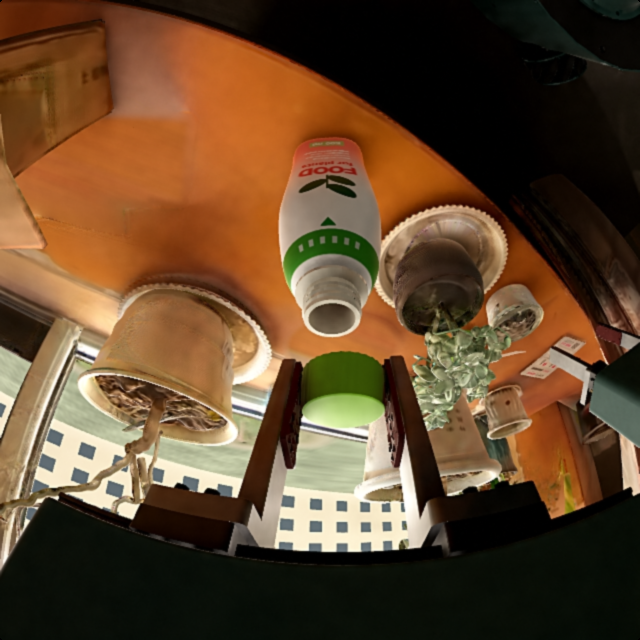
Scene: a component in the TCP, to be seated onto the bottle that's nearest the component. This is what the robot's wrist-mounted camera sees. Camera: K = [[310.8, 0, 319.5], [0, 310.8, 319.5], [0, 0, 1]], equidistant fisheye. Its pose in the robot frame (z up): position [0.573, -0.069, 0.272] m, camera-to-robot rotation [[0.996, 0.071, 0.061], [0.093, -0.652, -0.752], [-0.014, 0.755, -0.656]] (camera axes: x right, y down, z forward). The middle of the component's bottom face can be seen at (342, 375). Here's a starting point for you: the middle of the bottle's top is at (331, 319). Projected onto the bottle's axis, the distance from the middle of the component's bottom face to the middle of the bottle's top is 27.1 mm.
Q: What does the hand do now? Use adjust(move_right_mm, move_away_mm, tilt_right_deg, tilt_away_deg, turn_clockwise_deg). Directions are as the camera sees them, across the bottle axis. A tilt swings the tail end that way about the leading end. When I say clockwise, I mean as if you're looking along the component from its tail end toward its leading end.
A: adjust(-3.9, -1.6, 0, 1, 0)

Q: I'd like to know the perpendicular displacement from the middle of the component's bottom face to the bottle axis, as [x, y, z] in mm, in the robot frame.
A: [-4.1, 1.0, 0.0]

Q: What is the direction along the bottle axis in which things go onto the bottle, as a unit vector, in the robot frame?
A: [0.00, 0.00, -1.00]

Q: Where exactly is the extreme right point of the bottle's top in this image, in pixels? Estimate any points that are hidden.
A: (360, 318)

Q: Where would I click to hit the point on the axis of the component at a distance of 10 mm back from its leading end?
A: (343, 398)

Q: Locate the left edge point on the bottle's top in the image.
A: (303, 320)

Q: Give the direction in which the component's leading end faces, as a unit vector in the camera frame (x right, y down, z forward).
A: [0.02, -0.74, 0.67]

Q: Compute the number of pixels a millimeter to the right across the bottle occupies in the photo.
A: 2.3

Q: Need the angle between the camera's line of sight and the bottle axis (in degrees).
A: 49

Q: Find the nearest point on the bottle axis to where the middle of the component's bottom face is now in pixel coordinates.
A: (332, 373)

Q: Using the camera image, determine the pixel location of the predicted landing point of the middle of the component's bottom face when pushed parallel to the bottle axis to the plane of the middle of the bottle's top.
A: (340, 321)
